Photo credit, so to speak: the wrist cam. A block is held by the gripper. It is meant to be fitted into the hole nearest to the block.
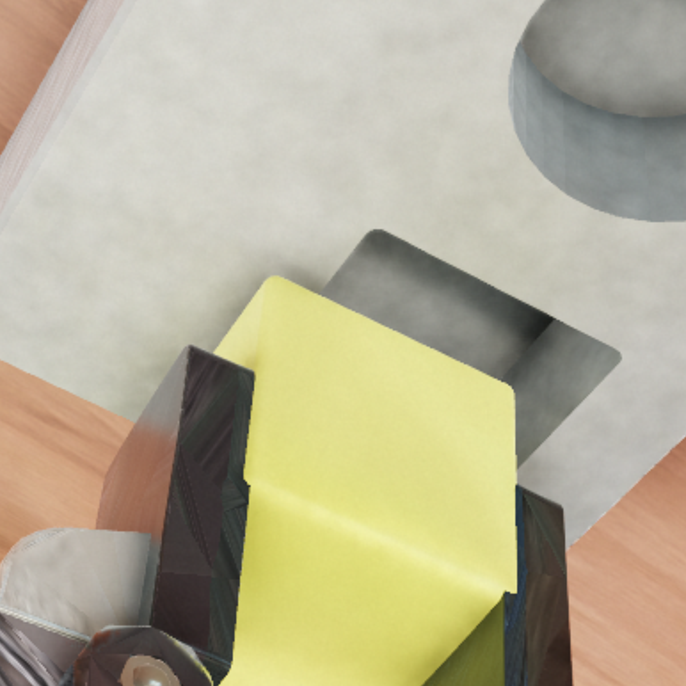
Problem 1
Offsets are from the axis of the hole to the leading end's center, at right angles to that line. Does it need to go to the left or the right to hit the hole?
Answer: right

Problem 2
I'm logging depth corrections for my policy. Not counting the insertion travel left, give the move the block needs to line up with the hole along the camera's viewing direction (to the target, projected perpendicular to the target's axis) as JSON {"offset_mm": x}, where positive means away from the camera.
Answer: {"offset_mm": -3.5}

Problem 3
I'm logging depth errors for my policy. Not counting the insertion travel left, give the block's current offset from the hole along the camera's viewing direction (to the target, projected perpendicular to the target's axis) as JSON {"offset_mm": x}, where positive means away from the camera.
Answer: {"offset_mm": 3.5}

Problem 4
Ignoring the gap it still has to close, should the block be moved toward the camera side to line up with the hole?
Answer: Yes
